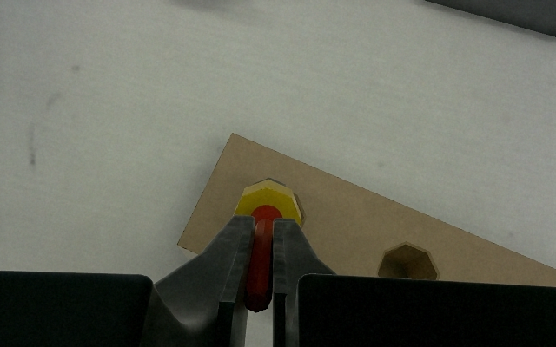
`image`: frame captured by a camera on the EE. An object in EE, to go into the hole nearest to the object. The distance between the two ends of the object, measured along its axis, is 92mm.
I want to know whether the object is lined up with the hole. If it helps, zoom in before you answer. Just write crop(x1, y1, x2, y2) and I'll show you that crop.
crop(170, 70, 380, 280)
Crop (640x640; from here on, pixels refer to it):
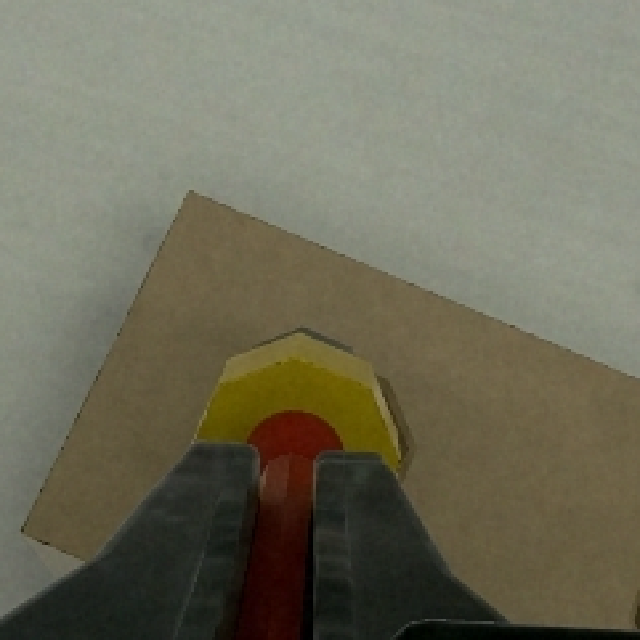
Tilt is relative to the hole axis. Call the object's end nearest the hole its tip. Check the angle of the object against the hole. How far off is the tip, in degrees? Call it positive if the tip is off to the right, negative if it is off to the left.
+4°
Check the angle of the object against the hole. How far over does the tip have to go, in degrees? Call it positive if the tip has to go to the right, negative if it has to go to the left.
-4°
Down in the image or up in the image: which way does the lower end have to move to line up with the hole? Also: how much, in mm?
0.2 mm down
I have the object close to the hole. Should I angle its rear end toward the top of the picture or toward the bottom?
Top
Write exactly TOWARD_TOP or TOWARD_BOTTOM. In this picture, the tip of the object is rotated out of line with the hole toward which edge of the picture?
TOWARD_TOP
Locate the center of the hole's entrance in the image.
[318, 445]
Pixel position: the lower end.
[301, 394]
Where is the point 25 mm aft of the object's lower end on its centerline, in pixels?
[295, 447]
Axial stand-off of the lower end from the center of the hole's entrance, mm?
Hard to tell when looking along the axis: probably 23 to 47 mm. A look from the side would settle it.
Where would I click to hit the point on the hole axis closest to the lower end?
[330, 396]
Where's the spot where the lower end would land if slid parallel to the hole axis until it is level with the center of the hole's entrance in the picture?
[293, 443]
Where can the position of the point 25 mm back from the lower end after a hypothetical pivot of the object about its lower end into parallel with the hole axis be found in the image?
[311, 338]
